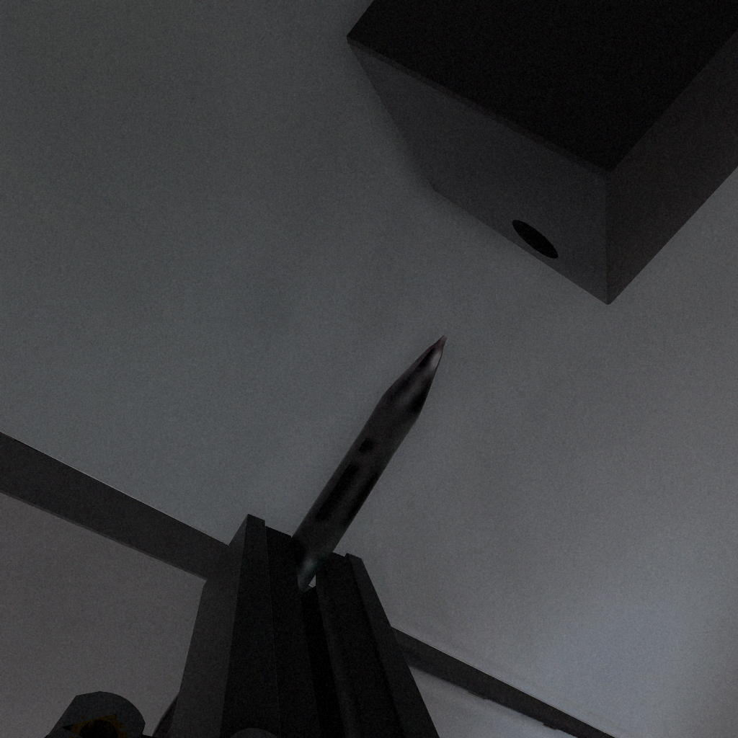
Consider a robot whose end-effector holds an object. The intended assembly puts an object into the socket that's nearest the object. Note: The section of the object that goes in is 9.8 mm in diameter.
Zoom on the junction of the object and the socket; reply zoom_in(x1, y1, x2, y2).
zoom_in(320, 190, 600, 470)
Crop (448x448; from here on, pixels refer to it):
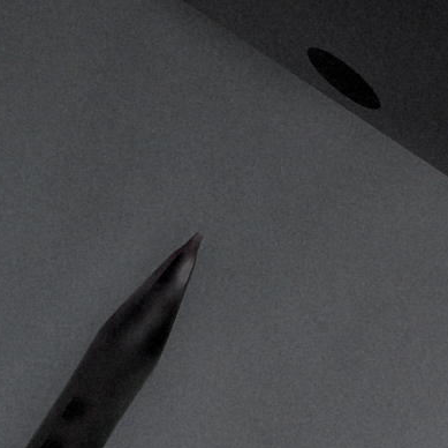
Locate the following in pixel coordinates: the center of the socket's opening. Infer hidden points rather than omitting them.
(343, 78)
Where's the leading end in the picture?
(200, 233)
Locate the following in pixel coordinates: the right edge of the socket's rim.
(379, 108)
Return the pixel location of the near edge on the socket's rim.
(352, 68)
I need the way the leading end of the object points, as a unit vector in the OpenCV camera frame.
[0.53, -0.84, -0.12]
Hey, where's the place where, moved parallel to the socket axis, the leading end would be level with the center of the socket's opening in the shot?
(335, 80)
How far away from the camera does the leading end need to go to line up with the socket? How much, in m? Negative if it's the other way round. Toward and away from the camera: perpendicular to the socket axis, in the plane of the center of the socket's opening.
-0.0030
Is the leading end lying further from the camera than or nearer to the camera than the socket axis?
Further
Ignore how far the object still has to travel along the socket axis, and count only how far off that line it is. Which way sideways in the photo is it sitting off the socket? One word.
left
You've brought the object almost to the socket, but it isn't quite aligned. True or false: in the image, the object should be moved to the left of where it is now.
False
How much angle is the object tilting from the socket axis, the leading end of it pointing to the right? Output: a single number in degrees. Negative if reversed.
-8.5
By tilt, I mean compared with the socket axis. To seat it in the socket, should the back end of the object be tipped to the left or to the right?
left
